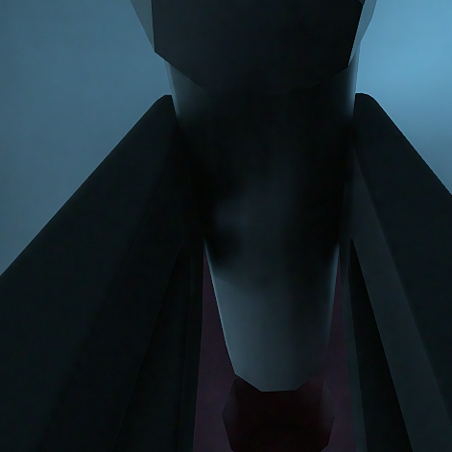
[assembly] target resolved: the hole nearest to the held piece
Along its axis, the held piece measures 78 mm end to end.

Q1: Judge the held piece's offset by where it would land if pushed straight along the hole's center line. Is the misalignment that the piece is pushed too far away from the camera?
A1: Yes
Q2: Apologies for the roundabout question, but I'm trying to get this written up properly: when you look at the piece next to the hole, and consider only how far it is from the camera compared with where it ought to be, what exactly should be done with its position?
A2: Move it closer to the camera
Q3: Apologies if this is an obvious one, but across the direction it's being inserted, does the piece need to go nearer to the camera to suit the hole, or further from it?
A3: nearer
